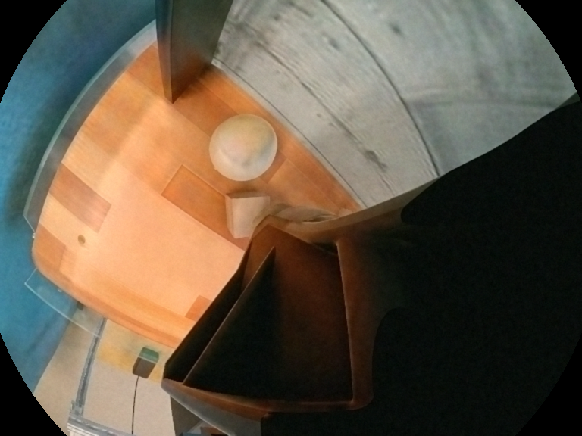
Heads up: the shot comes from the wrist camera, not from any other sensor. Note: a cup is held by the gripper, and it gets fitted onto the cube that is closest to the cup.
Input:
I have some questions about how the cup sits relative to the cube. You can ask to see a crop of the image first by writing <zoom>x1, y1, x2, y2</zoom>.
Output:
<zoom>220, 180, 330, 290</zoom>
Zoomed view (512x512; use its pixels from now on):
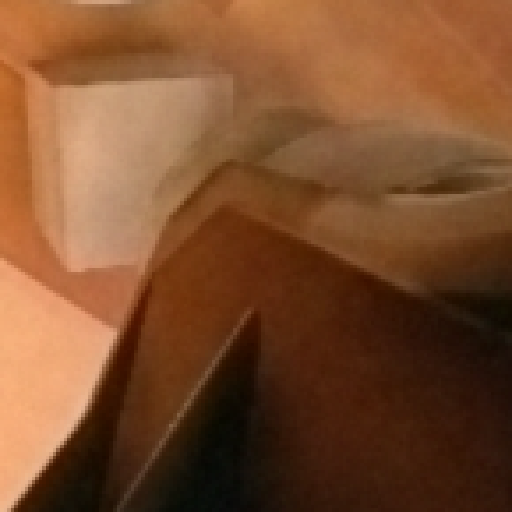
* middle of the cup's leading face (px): (278, 248)
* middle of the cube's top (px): (148, 172)
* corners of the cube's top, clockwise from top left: (55, 84), (234, 73), (234, 252), (64, 272)
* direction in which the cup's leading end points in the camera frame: [-0.37, -0.20, 0.91]
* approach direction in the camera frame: [-0.44, -0.23, 0.87]
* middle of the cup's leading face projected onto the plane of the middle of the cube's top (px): (229, 212)

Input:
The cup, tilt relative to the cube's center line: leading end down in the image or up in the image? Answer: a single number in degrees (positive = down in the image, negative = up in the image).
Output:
2

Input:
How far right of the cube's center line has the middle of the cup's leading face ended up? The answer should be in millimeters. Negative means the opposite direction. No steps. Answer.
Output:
13.2

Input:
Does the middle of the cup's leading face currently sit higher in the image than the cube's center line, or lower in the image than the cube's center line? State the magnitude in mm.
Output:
lower, 8.1 mm

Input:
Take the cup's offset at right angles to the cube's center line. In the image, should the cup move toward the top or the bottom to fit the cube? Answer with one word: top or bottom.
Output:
top

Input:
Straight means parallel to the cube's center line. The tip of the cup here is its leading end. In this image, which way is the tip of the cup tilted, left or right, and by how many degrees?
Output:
Right, 5 degrees

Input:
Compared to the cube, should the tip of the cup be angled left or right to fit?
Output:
Left.
